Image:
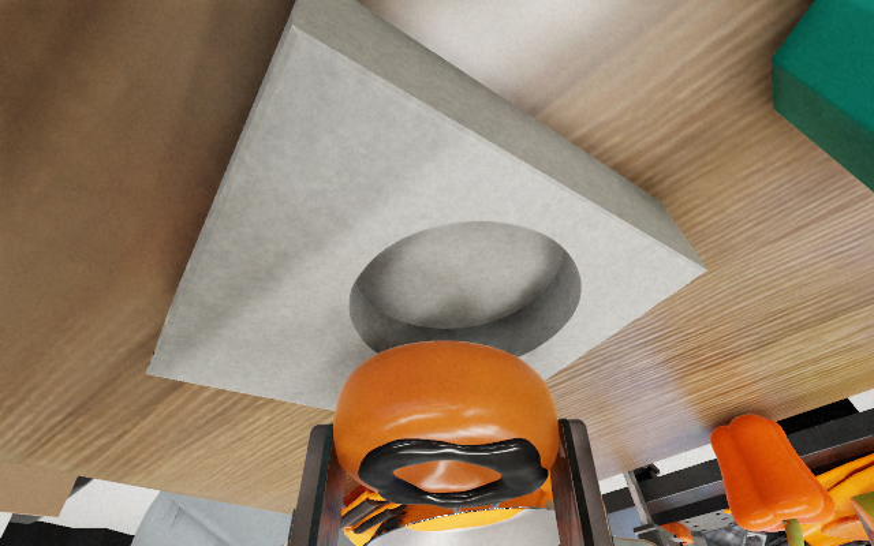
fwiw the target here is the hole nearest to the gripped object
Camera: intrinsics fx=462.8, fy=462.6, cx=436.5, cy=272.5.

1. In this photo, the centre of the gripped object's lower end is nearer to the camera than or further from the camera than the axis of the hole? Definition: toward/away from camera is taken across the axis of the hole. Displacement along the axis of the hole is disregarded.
further
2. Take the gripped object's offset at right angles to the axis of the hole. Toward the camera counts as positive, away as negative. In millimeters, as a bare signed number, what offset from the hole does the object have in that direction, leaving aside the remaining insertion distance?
-23.6
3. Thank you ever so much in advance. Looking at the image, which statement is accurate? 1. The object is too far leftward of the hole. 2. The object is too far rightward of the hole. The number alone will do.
1
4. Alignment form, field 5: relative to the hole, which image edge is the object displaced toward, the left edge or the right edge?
Left edge
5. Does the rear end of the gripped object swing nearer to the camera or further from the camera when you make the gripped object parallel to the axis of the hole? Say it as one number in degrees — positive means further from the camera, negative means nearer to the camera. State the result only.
-1
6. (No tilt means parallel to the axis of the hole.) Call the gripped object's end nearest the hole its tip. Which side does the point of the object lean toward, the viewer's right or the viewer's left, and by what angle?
The viewer's right, 6°
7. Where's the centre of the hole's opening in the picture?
[467, 309]
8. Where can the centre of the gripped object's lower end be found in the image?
[445, 388]
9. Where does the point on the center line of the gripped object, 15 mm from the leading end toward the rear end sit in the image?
[446, 439]
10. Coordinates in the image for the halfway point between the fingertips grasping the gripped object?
[446, 424]
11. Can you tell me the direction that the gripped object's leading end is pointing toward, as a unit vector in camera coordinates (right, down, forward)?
[-0.01, -0.75, 0.66]
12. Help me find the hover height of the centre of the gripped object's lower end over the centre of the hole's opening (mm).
9.4
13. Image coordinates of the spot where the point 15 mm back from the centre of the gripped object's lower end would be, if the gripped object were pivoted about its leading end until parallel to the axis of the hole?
[451, 438]
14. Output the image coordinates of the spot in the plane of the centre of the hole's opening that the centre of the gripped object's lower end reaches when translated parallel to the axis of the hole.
[442, 360]
